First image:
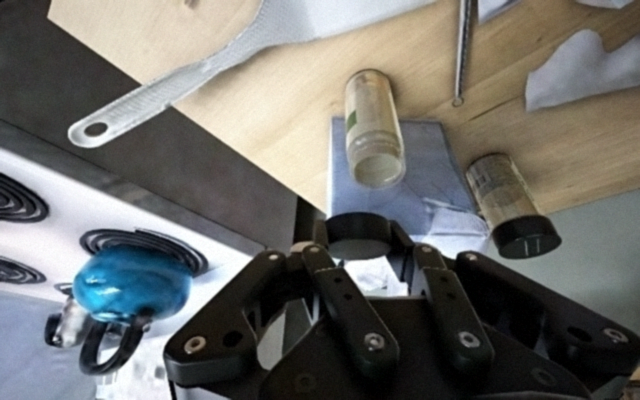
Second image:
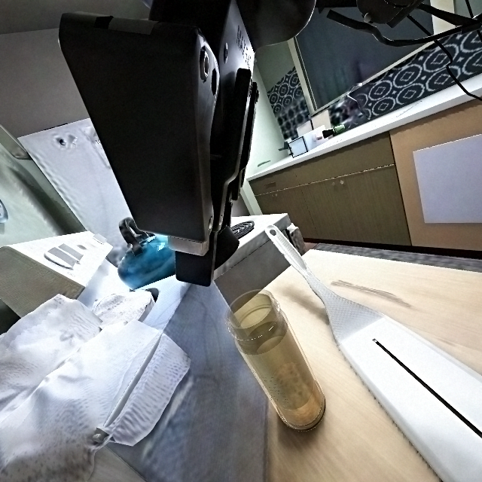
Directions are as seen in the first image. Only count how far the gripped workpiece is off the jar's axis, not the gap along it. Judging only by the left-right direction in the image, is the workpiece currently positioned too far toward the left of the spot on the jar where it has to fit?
Yes
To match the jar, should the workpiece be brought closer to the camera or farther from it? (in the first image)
Closer
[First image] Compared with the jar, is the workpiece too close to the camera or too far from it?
Too far
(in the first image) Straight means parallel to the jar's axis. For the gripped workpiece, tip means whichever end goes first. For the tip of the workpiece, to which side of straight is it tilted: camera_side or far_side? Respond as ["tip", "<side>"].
["tip", "camera_side"]
